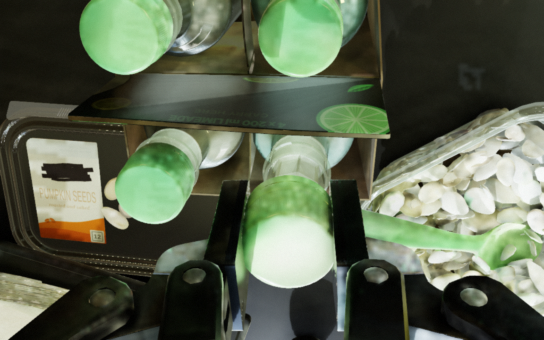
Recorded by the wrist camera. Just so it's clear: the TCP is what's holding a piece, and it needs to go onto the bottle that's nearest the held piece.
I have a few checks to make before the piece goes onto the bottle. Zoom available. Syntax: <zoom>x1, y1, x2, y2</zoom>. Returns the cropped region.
<zoom>130, 0, 410, 280</zoom>
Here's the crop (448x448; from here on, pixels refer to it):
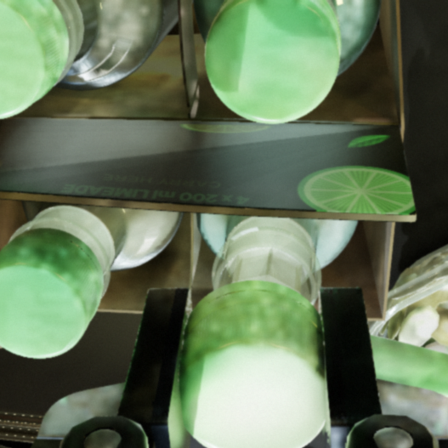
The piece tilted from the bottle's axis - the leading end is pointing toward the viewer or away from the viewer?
Toward
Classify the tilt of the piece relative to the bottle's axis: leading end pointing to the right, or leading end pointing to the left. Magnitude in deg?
Left, 4°
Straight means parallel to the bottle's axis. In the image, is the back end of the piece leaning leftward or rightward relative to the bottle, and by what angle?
Rightward, 4°
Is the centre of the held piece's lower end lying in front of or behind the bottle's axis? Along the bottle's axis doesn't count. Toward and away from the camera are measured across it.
In front
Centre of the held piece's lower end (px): [254, 340]
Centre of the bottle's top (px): [261, 317]
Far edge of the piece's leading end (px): [247, 396]
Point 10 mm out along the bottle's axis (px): [258, 340]
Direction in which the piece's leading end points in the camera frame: [0.04, -0.50, 0.86]
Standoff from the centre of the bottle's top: 32.6 mm
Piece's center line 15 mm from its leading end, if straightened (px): [248, 388]
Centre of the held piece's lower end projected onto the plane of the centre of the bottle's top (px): [265, 261]
